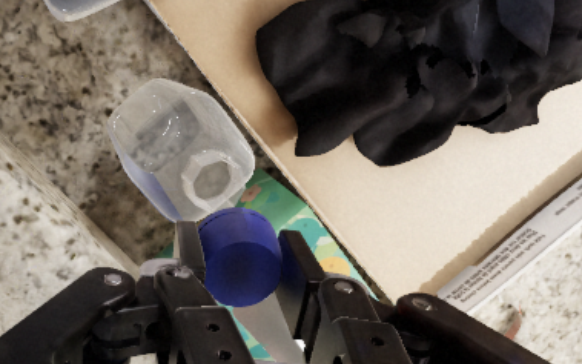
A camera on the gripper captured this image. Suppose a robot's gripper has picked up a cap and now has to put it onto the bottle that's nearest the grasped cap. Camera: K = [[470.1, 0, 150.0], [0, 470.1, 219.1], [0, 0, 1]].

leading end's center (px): (233, 245)
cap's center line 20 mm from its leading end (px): (241, 273)
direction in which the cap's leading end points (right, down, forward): [0.02, -0.41, 0.91]
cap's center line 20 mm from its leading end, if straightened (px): (252, 268)
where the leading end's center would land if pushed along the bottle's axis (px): (204, 212)
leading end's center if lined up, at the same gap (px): (249, 213)
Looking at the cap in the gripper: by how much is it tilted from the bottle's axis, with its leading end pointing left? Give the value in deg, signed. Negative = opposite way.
-10
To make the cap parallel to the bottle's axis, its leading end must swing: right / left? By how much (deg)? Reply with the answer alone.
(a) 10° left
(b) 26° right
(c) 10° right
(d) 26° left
a
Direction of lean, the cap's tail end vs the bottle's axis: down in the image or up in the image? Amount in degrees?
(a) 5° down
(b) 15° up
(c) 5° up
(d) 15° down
a
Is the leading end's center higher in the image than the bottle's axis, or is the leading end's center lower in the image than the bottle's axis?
lower
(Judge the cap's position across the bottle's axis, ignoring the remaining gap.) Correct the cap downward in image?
No
